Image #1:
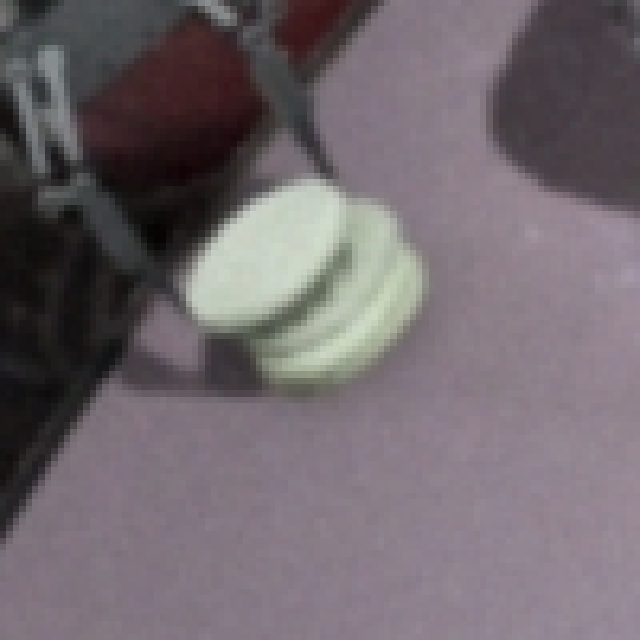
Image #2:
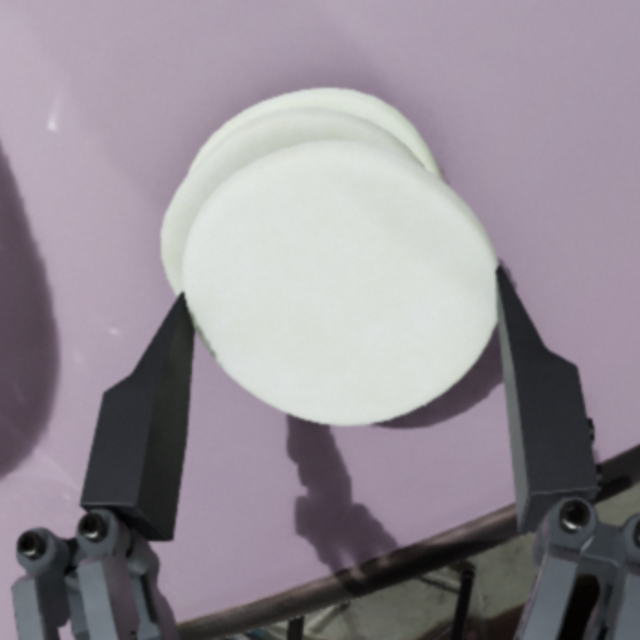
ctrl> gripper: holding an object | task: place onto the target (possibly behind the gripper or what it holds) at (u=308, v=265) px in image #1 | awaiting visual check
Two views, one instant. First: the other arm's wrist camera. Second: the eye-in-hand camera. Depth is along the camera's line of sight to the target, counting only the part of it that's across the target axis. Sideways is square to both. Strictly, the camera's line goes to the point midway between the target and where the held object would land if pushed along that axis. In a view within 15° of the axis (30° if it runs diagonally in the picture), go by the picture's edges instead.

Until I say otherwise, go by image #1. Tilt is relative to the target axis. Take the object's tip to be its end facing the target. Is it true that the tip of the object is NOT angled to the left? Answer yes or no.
yes
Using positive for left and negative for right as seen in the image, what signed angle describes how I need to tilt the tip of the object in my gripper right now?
2°
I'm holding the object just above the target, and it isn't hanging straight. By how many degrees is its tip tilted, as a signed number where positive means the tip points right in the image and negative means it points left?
2°
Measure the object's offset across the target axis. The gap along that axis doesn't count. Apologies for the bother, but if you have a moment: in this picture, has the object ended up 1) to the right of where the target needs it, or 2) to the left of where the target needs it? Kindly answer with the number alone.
2
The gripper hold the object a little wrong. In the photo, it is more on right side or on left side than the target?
Left side
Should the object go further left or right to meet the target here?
right
